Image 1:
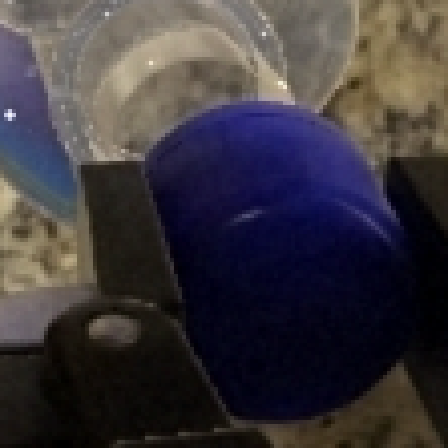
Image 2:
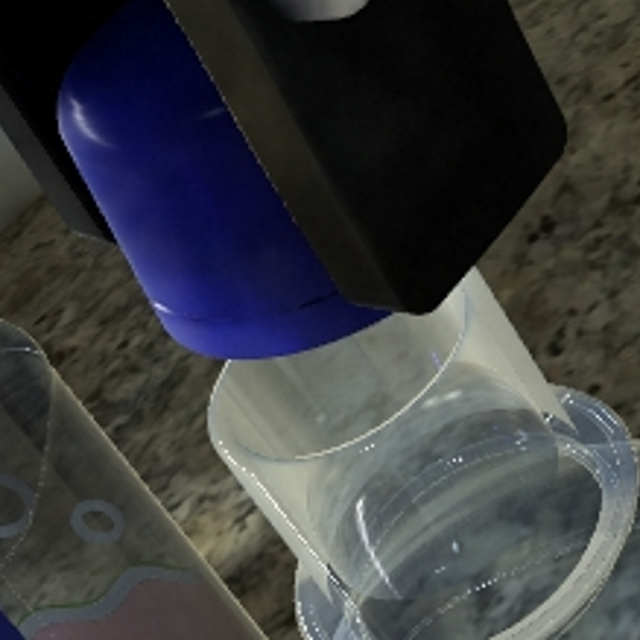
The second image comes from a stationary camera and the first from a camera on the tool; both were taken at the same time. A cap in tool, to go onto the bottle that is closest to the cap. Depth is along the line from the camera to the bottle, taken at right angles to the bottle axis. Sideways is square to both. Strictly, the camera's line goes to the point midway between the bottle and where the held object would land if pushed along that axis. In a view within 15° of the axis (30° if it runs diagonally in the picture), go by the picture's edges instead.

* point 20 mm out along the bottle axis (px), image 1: [237, 210]
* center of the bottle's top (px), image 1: [199, 143]
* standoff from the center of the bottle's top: 5.1 mm
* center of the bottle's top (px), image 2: [344, 354]
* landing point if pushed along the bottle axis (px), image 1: [240, 198]
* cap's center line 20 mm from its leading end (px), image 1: [283, 308]
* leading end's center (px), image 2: [327, 237]
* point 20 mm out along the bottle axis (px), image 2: [216, 167]
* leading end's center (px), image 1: [250, 215]
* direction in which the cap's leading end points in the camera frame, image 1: [-0.03, -0.34, 0.94]

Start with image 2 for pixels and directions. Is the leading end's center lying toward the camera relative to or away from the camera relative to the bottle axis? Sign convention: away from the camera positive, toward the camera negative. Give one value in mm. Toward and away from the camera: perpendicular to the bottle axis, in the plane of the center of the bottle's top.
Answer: 8.2

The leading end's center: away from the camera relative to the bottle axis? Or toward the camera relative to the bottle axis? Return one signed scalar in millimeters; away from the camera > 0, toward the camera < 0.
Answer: 8.2
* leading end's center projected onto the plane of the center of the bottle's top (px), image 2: [356, 280]
